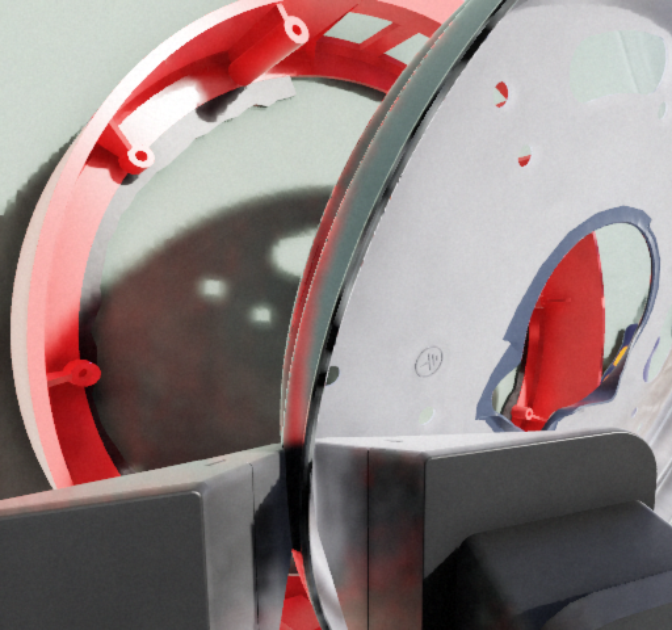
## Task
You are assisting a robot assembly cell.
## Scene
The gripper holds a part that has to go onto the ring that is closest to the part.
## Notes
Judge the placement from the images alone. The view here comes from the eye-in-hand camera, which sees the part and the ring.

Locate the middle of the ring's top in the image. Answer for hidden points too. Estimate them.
(448, 310)

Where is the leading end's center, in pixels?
(563, 318)

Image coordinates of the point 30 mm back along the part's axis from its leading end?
(638, 354)

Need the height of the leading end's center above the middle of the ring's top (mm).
39.1 mm

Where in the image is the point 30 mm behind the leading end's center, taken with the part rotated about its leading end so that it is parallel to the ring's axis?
(644, 319)

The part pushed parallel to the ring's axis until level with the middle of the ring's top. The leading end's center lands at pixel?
(481, 317)

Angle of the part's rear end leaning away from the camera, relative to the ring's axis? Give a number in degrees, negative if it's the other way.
0

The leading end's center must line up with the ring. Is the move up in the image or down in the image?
up

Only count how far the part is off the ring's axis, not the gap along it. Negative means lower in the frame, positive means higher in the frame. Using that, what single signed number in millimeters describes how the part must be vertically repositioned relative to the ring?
+2.6 mm

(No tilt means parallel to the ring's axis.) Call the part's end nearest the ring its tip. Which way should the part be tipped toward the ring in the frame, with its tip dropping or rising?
dropping

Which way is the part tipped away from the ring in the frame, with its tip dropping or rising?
rising

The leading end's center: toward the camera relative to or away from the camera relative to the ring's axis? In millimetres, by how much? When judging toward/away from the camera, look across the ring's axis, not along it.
away, 17.3 mm

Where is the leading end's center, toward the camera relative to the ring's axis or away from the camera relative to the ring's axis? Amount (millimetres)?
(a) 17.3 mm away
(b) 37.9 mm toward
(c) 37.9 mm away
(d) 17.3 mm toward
a
